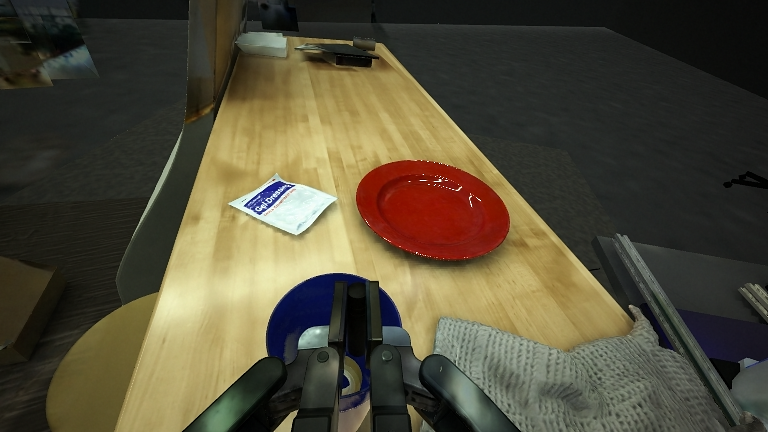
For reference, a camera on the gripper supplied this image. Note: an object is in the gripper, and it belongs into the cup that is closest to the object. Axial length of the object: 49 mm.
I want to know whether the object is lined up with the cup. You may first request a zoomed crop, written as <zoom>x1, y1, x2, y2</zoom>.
<zoom>180, 62, 550, 432</zoom>
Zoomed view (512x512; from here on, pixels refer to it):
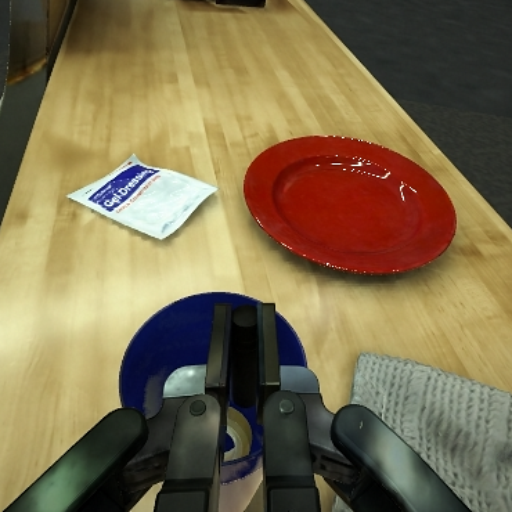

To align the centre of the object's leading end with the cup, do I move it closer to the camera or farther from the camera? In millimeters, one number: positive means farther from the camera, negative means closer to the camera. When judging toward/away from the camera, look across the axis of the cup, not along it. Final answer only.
20

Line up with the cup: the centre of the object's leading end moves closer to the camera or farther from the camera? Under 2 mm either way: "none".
farther

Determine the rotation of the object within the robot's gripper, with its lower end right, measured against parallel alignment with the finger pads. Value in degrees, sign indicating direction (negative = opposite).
0

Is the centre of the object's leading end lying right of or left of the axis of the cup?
right

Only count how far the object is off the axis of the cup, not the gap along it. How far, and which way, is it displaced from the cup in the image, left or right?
14 mm right

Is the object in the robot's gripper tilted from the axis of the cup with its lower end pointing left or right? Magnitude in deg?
4° right

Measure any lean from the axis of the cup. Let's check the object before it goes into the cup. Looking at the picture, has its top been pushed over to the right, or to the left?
Left

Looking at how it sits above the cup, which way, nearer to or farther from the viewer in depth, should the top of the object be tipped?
Toward the viewer

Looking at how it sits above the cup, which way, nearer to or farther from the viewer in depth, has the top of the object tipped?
Away from the viewer
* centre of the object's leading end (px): (245, 395)
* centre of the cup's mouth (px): (216, 365)
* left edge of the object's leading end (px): (231, 395)
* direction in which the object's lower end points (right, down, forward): [-0.05, 0.83, 0.55]
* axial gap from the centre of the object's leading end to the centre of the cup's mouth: 12 mm
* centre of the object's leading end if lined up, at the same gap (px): (217, 351)
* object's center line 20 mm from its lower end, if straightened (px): (249, 370)
